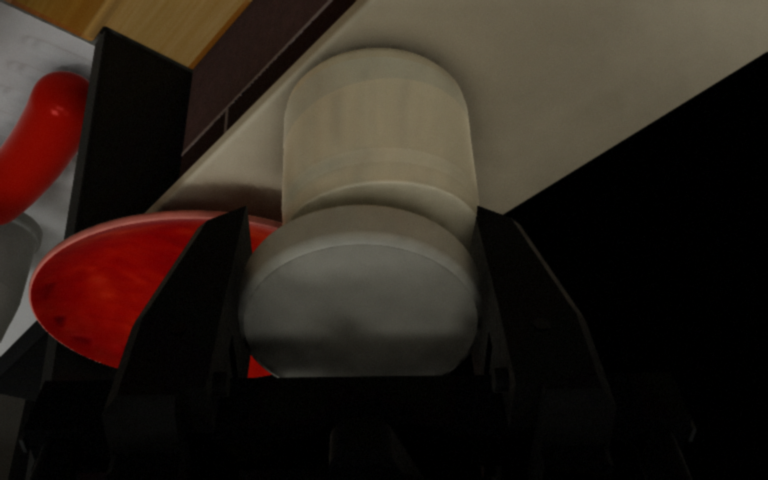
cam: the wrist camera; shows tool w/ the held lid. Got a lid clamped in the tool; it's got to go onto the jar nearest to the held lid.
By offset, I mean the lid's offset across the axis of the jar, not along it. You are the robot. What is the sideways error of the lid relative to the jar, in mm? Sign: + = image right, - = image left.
-4 mm
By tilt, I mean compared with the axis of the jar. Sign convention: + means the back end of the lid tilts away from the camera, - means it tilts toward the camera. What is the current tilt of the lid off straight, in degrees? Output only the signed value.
-14
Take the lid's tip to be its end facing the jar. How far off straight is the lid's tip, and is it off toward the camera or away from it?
14°, away from the camera
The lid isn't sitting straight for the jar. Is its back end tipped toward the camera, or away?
Toward
